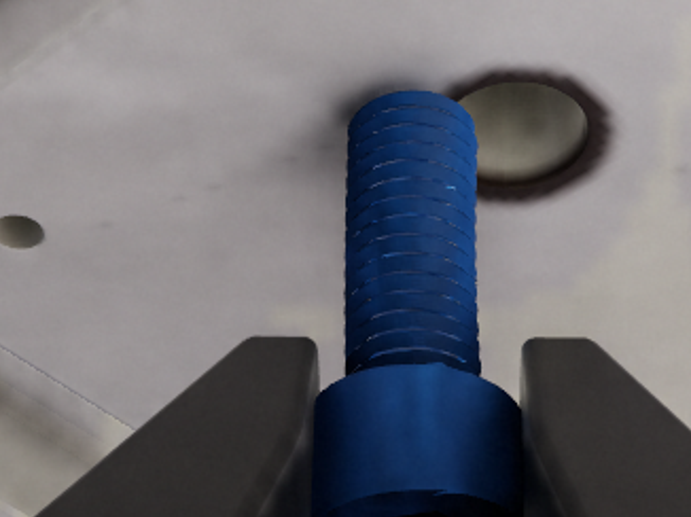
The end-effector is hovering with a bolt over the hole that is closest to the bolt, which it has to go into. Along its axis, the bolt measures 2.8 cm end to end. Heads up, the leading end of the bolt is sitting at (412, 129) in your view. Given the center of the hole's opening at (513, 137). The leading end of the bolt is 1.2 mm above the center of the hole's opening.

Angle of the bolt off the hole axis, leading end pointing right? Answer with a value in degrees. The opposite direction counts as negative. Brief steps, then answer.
Leading end at (412, 129)
20 mm back along its center line: (415, 418)
If it were straight, that would be at (408, 399)
The difference has a component of 6.2 px right
At about 18.1 px/mm, that's 6.2 / 18.1 = 0.3 mm
Its rear end leans asin(0.3 / 20) = 1° that way, so its leading end points left
Answer: -1
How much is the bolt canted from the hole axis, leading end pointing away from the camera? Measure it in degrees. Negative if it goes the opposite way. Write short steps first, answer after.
If it were straight, the bolt would be seen about 48° from end-on
It's seen about 53° from end-on
Its rear end leans 53 - 48 = 5° away from the camera, so its leading end points toward the camera
Answer: -5
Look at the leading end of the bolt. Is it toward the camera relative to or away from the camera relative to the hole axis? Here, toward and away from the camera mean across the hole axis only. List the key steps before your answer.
Leading end at (412, 129), hole at (513, 137)
Gap along the axis ≈ 1.2 mm
Pushed straight in, it lands at (412, 115)
Its miss has a component of 22.4 px toward the camera
Scale that way ≈ 11.05 px/mm
Offset = 22.4 / 11.05 = 2.0 mm
Answer: toward
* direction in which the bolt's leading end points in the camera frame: [-0.01, -0.81, 0.58]
